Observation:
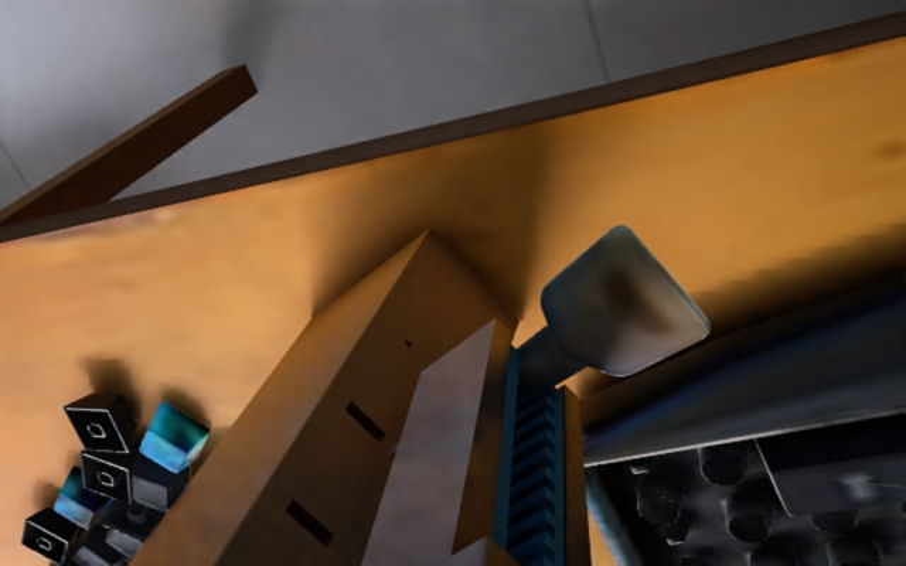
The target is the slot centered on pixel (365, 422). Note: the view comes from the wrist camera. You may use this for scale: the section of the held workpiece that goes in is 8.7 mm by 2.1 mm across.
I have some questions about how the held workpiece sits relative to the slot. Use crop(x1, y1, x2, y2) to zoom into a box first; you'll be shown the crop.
crop(280, 356, 490, 566)
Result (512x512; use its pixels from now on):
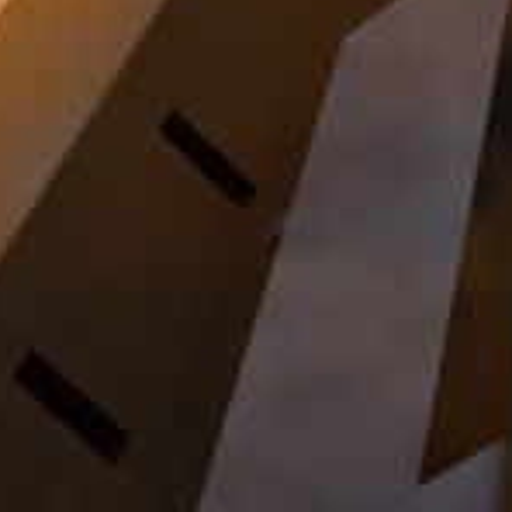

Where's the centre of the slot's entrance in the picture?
[209, 160]

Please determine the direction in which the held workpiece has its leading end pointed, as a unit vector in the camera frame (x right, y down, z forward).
[-0.69, 0.55, 0.47]

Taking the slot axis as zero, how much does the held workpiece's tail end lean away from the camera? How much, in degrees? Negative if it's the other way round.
5

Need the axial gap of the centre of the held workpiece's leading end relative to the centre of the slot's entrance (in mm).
4.0 mm

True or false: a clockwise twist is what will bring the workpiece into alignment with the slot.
True

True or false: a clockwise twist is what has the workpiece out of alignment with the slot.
False

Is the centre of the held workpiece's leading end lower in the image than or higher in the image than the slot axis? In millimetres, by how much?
Lower, 9.1 mm

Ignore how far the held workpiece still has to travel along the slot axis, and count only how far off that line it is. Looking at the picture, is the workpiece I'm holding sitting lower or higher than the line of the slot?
lower

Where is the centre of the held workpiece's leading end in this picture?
[291, 256]
